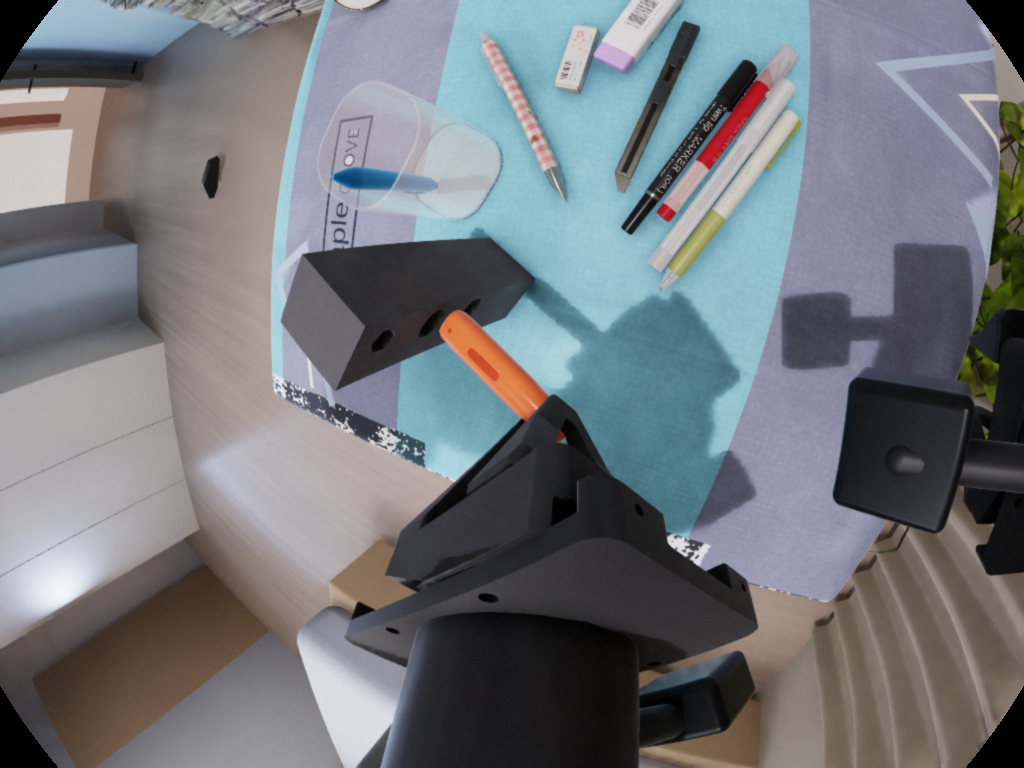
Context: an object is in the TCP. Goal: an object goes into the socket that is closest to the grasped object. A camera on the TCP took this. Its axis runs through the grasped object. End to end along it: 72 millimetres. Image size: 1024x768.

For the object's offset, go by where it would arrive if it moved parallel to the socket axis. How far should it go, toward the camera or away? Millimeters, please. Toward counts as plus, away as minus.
-3.4 mm
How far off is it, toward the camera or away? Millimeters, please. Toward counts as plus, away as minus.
+3.4 mm
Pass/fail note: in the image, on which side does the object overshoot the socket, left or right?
Right
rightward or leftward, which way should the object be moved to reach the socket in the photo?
leftward
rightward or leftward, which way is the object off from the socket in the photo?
rightward
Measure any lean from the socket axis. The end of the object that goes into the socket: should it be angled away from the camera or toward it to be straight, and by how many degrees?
Toward the camera, 4.6°
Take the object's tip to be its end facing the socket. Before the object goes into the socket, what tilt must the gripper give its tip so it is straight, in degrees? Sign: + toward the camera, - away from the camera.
+4.6°
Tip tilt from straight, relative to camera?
4.6° away from the camera.
